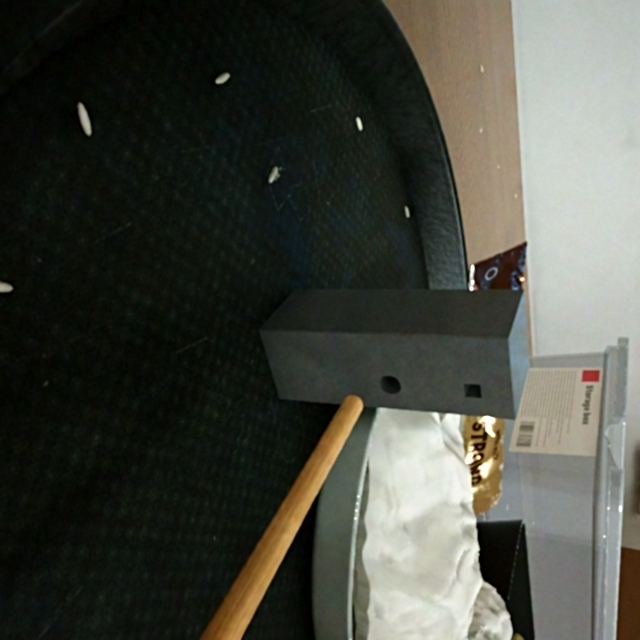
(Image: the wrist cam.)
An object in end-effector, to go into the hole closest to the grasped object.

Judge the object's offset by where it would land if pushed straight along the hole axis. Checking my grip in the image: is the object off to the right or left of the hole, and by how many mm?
Left, 6.4 mm
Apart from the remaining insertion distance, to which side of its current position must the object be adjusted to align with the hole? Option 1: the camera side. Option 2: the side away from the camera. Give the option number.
1
